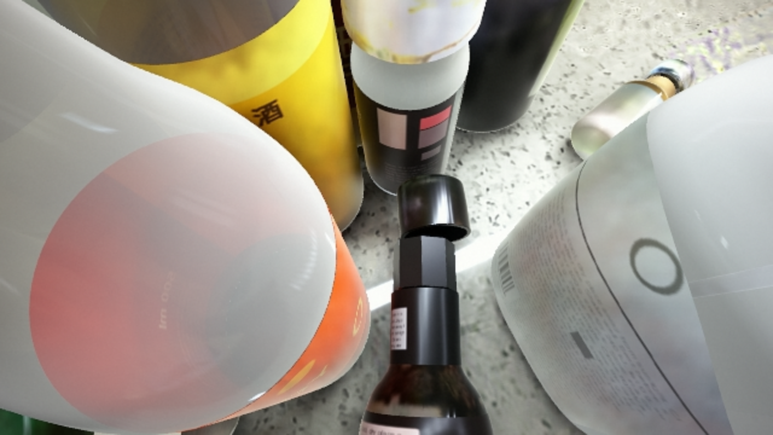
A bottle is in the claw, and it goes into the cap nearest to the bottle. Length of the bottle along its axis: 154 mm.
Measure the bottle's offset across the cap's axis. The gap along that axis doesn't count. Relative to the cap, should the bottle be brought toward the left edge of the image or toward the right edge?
It should be brought toward the right edge.
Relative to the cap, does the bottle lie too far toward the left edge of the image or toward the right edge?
It lies too far toward the left edge.
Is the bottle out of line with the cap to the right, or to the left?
left
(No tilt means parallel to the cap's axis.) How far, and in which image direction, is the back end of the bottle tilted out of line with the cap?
5° to the left
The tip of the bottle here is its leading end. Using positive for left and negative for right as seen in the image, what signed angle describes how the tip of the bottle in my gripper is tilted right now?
-5°
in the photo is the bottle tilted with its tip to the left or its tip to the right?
right
